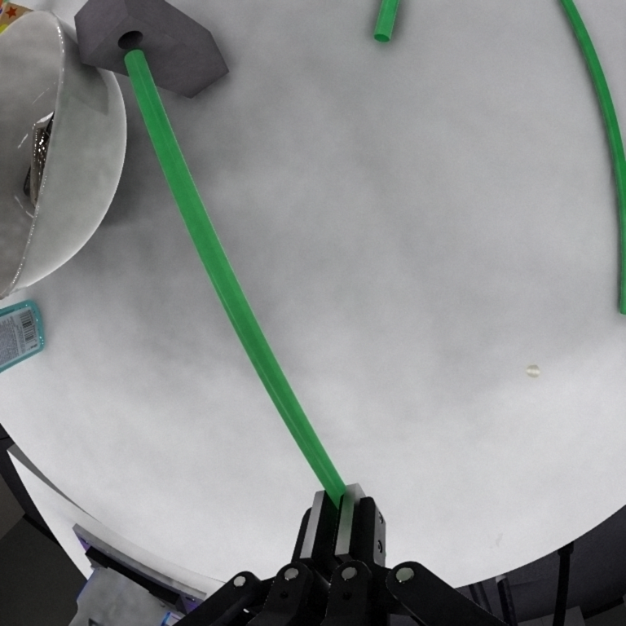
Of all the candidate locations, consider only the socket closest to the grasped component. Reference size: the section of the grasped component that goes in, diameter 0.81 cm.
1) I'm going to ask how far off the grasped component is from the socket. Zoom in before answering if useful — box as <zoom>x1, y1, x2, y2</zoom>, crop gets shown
<zoom>80, 0, 190, 110</zoom>
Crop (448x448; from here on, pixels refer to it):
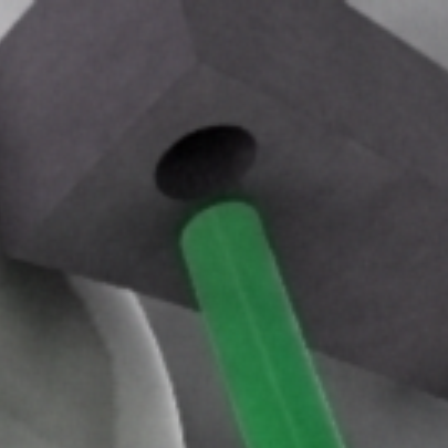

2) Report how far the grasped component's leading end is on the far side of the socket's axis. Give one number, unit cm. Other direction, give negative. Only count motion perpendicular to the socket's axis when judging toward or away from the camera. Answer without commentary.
0.9

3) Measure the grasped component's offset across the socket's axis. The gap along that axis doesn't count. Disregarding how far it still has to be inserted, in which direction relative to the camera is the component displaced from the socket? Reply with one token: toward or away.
away

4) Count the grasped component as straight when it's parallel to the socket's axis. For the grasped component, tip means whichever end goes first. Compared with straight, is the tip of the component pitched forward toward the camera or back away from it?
The tip is pitched back away from the camera.

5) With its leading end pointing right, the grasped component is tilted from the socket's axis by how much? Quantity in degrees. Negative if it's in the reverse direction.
-1

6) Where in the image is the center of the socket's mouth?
[205, 163]

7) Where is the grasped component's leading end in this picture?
[219, 230]

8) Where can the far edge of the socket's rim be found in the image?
[215, 194]

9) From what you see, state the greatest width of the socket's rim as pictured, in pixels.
109 px

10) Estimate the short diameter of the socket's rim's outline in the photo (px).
67 px

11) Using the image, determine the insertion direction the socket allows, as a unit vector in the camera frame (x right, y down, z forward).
[-0.40, -0.90, -0.20]

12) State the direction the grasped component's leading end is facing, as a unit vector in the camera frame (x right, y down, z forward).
[-0.42, -0.89, -0.17]

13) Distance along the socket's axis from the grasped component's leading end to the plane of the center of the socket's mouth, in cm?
0.2 cm

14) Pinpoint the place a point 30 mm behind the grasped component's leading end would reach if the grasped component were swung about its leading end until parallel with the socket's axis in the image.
[290, 440]

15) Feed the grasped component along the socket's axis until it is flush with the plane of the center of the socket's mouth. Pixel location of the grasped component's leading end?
[215, 218]
